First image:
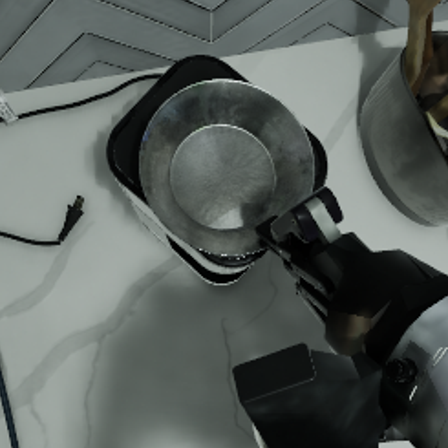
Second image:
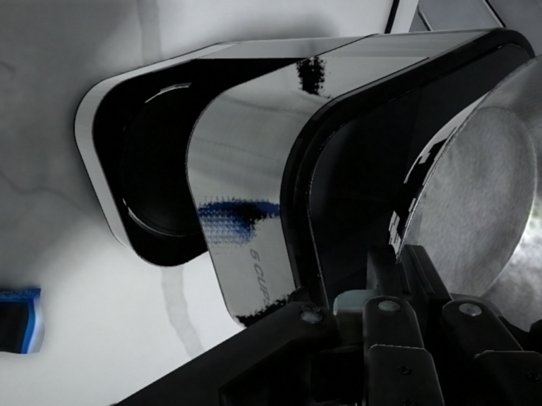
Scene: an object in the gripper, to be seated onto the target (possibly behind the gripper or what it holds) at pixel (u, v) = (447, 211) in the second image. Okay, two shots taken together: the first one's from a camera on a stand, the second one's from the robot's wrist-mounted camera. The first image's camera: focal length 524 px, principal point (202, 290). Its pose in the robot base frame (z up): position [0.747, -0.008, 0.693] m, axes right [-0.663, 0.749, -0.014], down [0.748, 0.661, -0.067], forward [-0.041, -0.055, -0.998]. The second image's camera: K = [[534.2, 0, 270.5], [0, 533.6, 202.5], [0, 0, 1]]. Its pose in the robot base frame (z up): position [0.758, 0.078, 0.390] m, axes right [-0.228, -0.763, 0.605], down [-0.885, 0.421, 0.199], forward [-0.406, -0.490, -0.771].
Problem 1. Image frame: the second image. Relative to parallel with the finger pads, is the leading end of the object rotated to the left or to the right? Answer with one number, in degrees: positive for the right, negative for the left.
-38
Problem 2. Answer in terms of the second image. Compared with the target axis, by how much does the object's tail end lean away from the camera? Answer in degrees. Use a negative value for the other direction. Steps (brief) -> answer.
If it were straight, the object would be seen about 59° from end-on
It's seen about 59° from end-on
Its tail end leans 59 - 59 = 0°
Final answer: 0
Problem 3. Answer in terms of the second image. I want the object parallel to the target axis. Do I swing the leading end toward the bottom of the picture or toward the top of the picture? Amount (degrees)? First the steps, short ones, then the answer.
Leading end at (463, 215)
30 mm back along its center line: (536, 243)
If it were straight, that would be at (539, 234)
The difference has a component of 9.6 px toward the bottom of the picture
At about 2.87 px/mm, that's 9.6 / 2.87 = 3.3 mm
Its tail end leans asin(3.3 / 30) = 6° that way, so its leading end points toward the top of the picture
Final answer: down, 6°
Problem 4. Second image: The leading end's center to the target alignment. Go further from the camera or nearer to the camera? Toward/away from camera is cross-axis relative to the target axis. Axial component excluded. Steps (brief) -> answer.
The second image: leading end at (463, 215), target at (447, 211)
The first image: leading end at (222, 178), target at (215, 161)
Let g be the gap along the axis, d the offset away from the second image's camera, and s the offset downward in the second image
s ≈ 0.1 mm
In the second image it looks 6.1 mm out along the axis: 0.84 g + 0.54 d = 6.1
In the first image it looks -12.9 mm out along the axis: 0.3 g + 0.91 d + 0.27 s = -12.9
Solving: g = 20.8 mm, d = -21.1 mm
Final answer: further
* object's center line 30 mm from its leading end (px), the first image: (228, 166)
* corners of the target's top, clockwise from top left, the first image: (198, 46), (336, 163), (234, 279), (96, 158)
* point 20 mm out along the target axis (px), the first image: (216, 153)
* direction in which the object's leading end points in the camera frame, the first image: [-0.10, 0.09, 0.99]
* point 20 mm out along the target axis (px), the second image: (488, 222)
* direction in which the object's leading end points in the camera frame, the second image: [-0.57, -0.30, 0.76]
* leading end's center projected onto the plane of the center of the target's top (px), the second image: (419, 205)
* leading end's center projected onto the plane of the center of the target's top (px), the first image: (222, 185)
